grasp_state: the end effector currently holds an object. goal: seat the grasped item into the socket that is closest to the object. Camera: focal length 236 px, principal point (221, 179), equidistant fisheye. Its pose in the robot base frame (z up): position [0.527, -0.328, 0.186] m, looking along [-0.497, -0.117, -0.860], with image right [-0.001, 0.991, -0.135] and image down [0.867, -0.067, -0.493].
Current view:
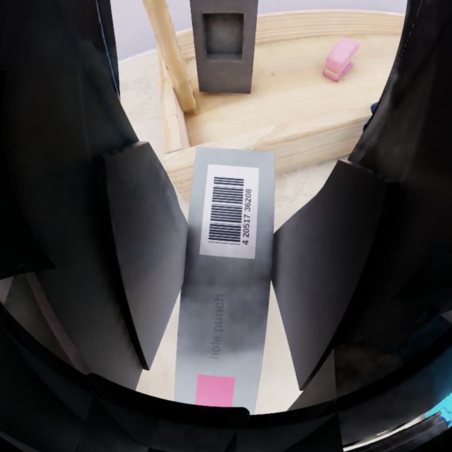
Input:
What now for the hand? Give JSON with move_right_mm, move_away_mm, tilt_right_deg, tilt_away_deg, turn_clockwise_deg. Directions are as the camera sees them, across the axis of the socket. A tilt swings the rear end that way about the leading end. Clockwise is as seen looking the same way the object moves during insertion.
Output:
{"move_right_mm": -17.7, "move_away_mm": 2.1, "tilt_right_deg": -1, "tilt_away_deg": -9, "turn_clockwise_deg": -2}
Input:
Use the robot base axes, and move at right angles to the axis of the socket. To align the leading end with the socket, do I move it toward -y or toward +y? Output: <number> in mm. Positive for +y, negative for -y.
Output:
-18
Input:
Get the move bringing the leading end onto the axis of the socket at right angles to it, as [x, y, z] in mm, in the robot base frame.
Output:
[-1.6, -17.7, 1.6]
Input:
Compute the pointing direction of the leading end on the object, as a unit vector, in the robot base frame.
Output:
[-0.98, 0.11, 0.16]
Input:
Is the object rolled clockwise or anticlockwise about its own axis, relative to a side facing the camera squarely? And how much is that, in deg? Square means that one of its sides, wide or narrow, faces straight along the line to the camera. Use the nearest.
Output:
1 deg clockwise
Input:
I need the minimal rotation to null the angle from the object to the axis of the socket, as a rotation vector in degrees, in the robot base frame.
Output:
[-1, -9, 1]
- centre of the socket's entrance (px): (223, 37)
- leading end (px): (233, 170)
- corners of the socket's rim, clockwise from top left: (201, 12), (243, 13), (241, 61), (205, 60)
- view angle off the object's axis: 68 deg
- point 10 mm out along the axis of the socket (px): (222, 42)
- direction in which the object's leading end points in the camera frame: [0.09, -0.94, 0.33]
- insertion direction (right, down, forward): [0.09, -0.87, 0.49]
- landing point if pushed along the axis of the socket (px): (241, 38)
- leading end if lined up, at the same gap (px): (199, 168)
